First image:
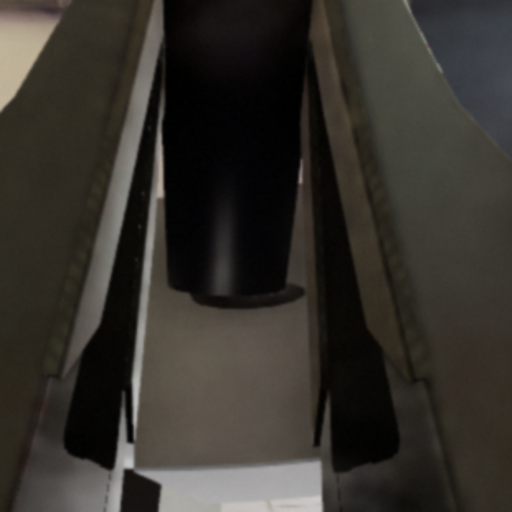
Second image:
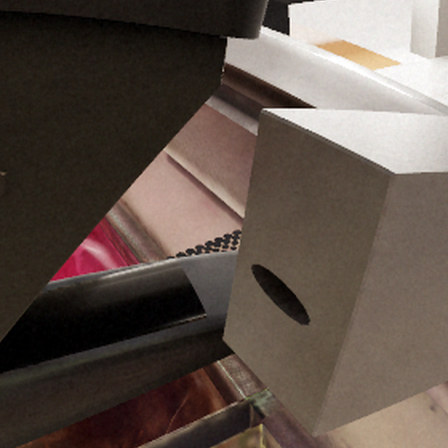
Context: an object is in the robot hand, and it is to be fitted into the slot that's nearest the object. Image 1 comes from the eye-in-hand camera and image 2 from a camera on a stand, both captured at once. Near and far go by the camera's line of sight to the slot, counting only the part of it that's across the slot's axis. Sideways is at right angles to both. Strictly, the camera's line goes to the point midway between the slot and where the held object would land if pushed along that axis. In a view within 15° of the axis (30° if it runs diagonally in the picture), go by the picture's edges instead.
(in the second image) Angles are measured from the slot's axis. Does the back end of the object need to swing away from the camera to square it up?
No

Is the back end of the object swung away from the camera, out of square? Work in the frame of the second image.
Yes

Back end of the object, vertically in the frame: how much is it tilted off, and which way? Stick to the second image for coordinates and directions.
3.1°, down

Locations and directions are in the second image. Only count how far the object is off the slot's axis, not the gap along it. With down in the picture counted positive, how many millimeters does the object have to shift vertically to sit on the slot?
4.2 mm

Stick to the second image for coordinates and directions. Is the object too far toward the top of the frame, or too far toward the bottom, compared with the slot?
Too far toward the top

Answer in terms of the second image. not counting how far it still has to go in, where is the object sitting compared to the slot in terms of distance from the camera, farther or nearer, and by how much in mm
nearer, 3.5 mm

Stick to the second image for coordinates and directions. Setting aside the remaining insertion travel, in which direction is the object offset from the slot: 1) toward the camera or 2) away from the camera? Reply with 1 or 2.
1

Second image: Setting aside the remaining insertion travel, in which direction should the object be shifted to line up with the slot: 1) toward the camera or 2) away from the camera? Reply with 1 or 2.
2
